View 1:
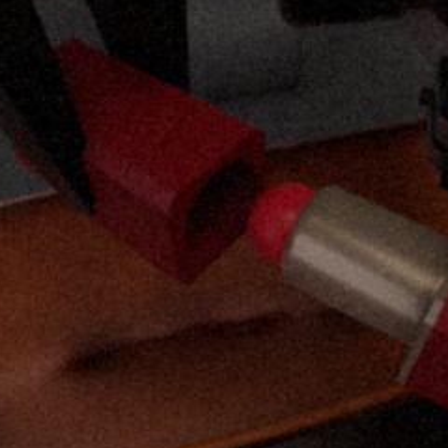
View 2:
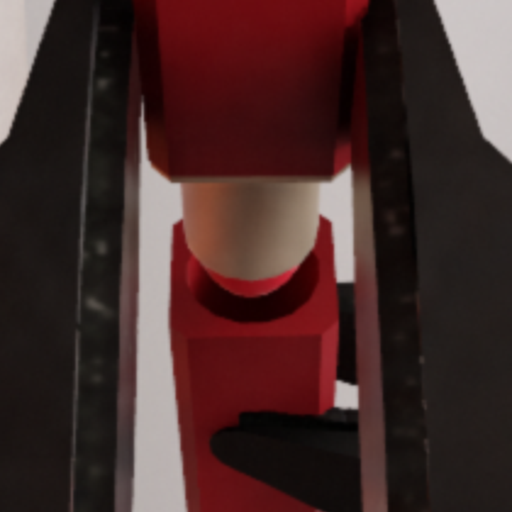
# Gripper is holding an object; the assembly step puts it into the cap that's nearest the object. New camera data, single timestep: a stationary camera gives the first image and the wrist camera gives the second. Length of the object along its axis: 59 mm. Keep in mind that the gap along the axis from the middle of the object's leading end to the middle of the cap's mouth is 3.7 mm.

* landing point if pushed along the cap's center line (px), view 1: (237, 196)
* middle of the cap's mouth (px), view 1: (221, 209)
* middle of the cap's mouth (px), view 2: (253, 271)
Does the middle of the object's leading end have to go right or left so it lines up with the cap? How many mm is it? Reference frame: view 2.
right, 0.3 mm
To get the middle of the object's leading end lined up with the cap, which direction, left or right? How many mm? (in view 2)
right, 0.3 mm
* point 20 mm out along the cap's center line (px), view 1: (334, 278)
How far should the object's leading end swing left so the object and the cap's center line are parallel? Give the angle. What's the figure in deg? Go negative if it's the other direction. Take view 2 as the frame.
-0.8
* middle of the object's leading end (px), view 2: (251, 273)
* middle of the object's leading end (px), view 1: (256, 208)
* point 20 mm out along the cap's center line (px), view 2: (250, 157)
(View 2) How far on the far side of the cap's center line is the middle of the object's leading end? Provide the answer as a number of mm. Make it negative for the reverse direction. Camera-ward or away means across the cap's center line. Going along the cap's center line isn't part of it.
-3.6
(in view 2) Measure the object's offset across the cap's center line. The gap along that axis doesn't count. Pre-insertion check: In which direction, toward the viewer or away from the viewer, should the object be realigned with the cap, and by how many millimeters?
Away from the viewer, 3.6 mm
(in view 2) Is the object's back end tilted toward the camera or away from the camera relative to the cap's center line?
toward
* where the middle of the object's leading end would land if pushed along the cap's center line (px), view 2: (251, 293)
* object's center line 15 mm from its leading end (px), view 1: (345, 251)
